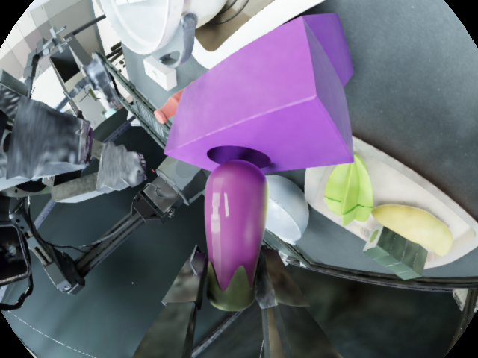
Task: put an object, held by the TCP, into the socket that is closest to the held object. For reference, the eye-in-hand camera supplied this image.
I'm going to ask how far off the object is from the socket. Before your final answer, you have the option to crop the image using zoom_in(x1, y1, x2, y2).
zoom_in(120, 100, 360, 340)
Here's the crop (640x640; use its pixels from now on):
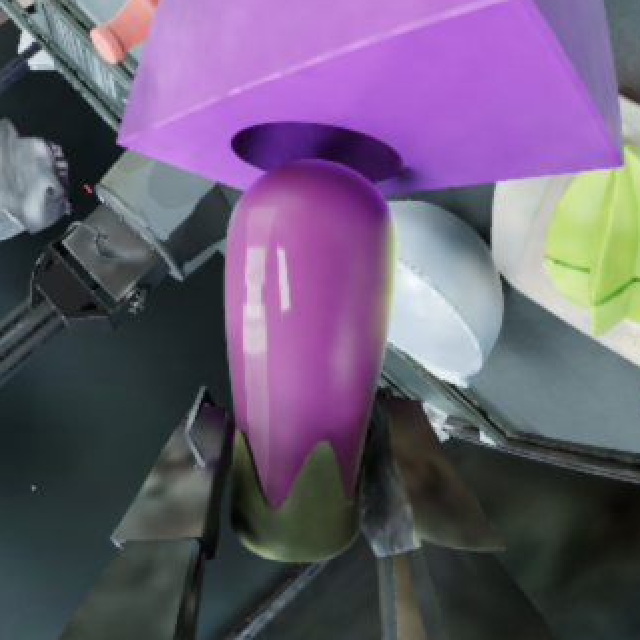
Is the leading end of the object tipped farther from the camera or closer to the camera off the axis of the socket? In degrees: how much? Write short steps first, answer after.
If it were straight, the object would be seen about 71° from end-on
It's seen about 71° from end-on
Its back end leans 71 - 71 = 0°
=> 0°
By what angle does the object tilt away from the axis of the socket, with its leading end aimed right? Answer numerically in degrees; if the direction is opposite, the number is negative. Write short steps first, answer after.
Leading end at (316, 164)
50 mm back along its center line: (301, 432)
If it were straight, that would be at (282, 430)
The difference has a component of 19.3 px right
At about 5.62 px/mm, that's 19.3 / 5.62 = 3.4 mm
Its back end leans asin(3.4 / 50) = 4° that way, so its leading end points left
=> -4
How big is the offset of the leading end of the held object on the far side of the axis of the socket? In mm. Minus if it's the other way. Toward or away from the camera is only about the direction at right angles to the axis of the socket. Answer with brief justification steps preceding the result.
Leading end at (316, 164), socket at (316, 158)
Gap along the axis ≈ 2.8 mm
Pushed straight in, it lands at (318, 150)
Its miss has a component of 7.6 px closer to the camera
Scale that way ≈ 1.74 px/mm
Offset = 7.6 / 1.74 = 4.4 mm
=> -4.4
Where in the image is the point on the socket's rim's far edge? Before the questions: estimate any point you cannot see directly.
(312, 182)
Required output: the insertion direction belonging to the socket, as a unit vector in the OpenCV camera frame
[0.12, -0.96, 0.24]
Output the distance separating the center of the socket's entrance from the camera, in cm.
10.1 cm
